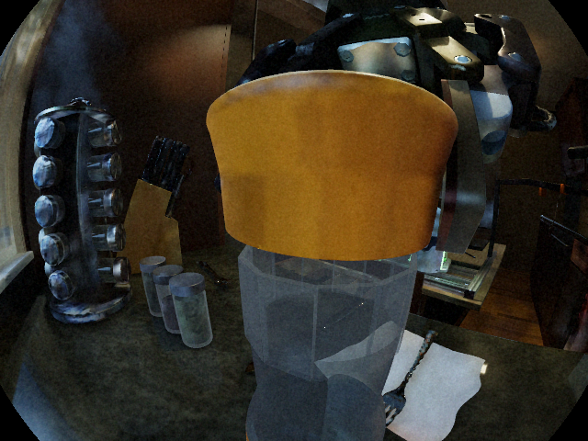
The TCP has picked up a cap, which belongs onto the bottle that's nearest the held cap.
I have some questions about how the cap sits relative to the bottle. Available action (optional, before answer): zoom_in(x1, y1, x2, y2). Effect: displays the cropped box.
zoom_in(160, 0, 490, 330)
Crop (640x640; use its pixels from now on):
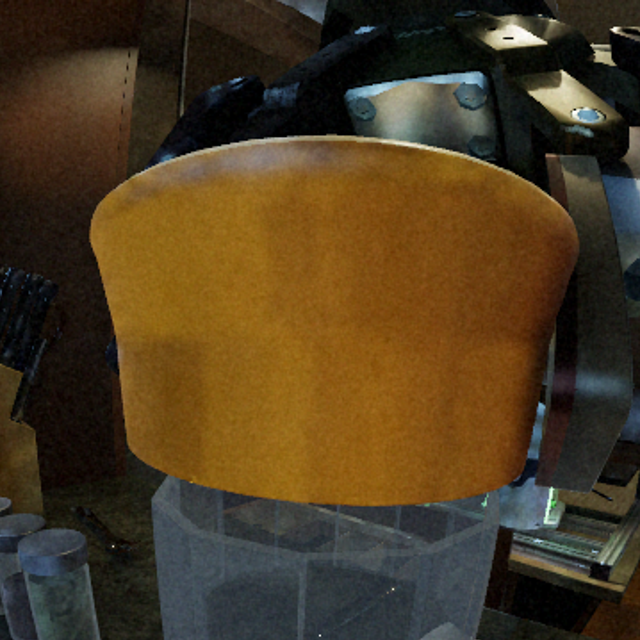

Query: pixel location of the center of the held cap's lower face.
(326, 438)

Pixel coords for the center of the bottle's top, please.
(328, 485)

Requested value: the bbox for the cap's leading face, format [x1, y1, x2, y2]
[127, 407, 522, 513]

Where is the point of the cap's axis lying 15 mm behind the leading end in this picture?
(332, 308)

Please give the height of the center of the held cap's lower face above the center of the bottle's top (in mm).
6

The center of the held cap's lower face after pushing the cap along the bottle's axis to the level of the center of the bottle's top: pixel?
(325, 485)

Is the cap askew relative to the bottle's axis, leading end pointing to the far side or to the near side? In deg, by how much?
2° to the far side

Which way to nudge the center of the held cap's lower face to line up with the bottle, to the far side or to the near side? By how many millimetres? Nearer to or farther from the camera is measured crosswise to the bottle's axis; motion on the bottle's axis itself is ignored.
0 mm

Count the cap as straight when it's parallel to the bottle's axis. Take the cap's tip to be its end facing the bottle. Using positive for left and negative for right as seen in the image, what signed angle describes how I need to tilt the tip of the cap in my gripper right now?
-2°

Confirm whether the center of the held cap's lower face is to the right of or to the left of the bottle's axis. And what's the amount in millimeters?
0 mm

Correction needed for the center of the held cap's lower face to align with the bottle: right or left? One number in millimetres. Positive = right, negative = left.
0
